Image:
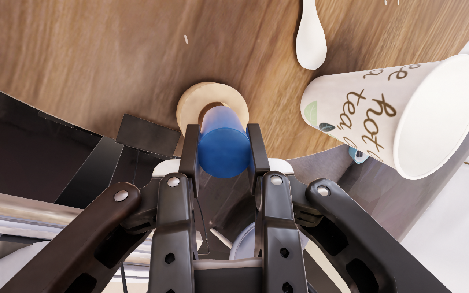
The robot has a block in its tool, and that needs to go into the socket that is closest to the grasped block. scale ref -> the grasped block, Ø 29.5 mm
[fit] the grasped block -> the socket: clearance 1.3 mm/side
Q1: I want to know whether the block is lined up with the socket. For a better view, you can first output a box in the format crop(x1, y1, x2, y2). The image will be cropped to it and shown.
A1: crop(170, 40, 300, 170)
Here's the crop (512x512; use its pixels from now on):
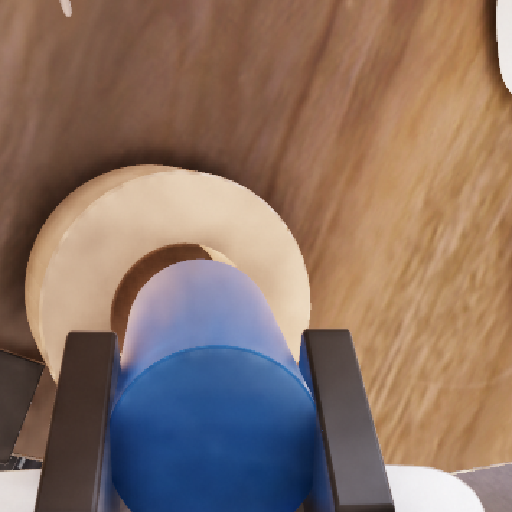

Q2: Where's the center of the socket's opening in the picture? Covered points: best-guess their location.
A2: [183, 317]

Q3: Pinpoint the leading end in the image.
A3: [201, 331]

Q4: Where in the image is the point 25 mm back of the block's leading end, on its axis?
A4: [206, 370]

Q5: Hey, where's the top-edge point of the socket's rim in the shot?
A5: [181, 243]

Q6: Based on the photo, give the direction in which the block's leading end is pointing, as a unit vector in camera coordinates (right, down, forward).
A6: [-0.10, -0.37, 0.92]

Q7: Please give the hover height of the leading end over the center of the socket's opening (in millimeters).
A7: 12.4 mm

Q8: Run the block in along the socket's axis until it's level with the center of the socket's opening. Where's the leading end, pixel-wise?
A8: [183, 318]

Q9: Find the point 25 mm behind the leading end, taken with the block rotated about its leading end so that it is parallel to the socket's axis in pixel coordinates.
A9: [243, 363]

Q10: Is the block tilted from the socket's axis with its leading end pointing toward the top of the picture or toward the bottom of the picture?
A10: Up

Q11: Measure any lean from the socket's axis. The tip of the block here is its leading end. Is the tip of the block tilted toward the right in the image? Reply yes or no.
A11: yes

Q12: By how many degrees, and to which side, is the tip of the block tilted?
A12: 15.6° to the right

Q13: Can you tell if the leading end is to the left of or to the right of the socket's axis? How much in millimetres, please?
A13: 0.0 mm

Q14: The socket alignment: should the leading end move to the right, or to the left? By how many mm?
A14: 0.0 mm
